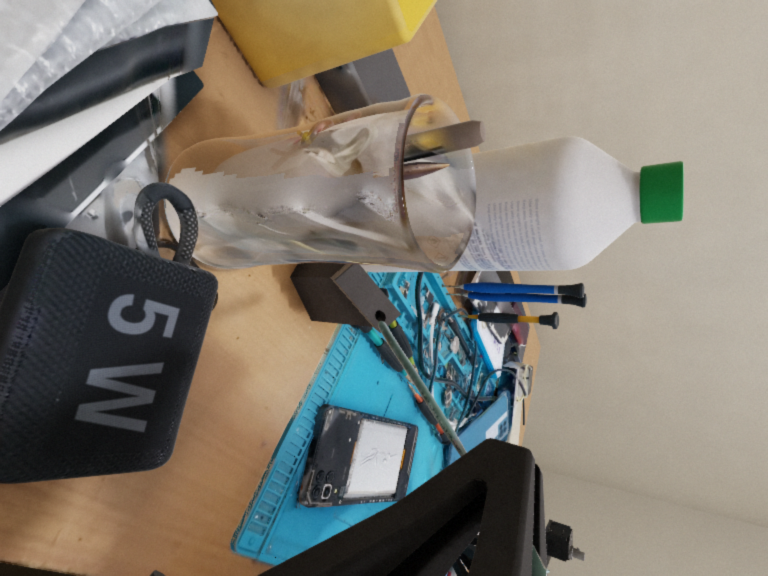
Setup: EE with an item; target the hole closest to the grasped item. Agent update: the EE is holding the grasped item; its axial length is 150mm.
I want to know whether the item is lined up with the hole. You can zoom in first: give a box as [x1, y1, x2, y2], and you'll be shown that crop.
[310, 270, 410, 370]
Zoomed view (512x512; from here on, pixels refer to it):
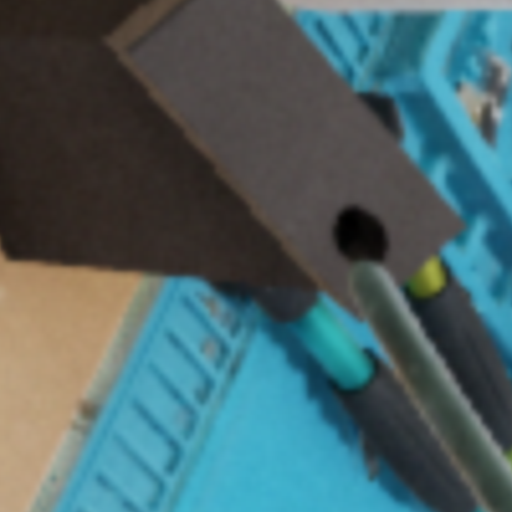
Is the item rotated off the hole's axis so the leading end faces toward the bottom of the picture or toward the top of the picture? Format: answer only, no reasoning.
up
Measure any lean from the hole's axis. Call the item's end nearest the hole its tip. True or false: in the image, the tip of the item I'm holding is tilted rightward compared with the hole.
False
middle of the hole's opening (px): [360, 237]
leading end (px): [365, 277]
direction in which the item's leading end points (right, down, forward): [-0.25, -0.32, 0.91]
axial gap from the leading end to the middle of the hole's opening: 29.0 mm
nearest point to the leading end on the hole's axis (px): [421, 276]
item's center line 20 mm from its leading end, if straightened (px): [411, 310]
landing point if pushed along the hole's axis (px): [310, 237]
